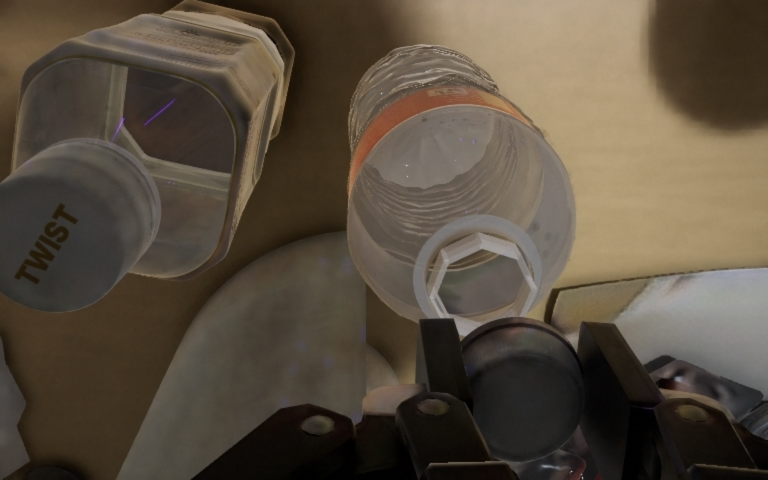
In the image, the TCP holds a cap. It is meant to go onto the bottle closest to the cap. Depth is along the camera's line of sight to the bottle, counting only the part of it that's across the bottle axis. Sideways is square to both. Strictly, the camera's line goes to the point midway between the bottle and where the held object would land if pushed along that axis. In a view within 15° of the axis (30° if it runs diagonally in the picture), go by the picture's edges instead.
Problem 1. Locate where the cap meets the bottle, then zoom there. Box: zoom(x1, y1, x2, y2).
zoom(340, 180, 640, 480)
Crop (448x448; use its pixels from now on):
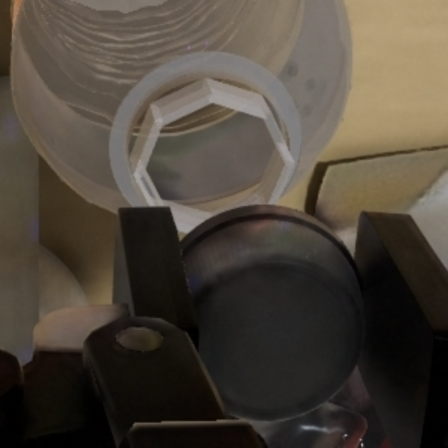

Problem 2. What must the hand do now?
Swing the cap's tail end 3° away from the viewer, pivoting on its leading end. Move the cap 13.6 mm toward the viewer. Then push it straight on.

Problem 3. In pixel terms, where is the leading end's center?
[258, 300]

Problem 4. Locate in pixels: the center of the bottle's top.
[214, 169]

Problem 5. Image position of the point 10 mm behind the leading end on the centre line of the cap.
[270, 336]

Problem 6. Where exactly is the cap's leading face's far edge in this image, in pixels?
[288, 386]

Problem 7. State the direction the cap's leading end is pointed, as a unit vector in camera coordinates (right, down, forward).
[-0.01, -0.31, 0.95]

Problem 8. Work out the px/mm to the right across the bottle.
6.6

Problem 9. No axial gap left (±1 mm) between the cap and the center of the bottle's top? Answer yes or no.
no

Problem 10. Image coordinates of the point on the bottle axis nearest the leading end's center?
[232, 220]

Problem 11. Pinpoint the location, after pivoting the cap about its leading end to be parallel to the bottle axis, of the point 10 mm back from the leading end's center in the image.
[271, 338]

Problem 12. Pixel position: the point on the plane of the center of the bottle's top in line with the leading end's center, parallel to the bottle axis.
[238, 244]
